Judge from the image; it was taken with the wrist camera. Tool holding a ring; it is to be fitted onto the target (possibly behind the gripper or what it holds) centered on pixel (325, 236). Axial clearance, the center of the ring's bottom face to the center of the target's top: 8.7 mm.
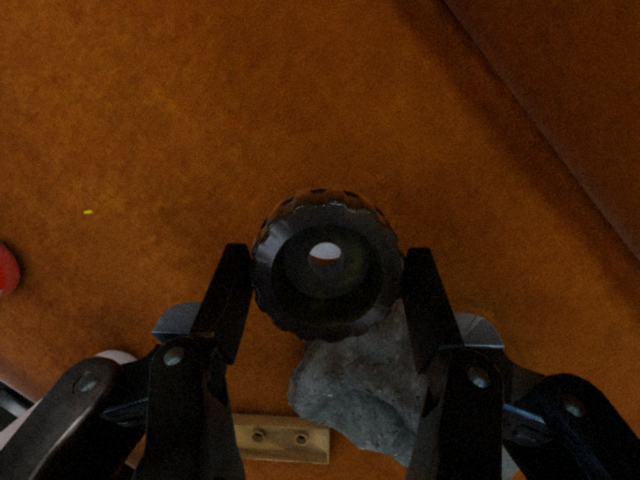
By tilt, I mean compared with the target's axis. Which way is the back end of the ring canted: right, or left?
It's canted right.

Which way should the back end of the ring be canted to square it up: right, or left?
It should be canted left.

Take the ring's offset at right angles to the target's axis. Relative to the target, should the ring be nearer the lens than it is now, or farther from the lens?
Nearer

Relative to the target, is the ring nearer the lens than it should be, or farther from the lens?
Farther
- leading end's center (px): [325, 249]
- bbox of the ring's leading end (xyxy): [260, 184, 389, 305]
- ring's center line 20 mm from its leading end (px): [326, 266]
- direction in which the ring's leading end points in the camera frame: [-0.01, -0.30, 0.95]
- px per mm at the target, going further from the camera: 1.9
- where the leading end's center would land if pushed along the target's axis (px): [326, 243]
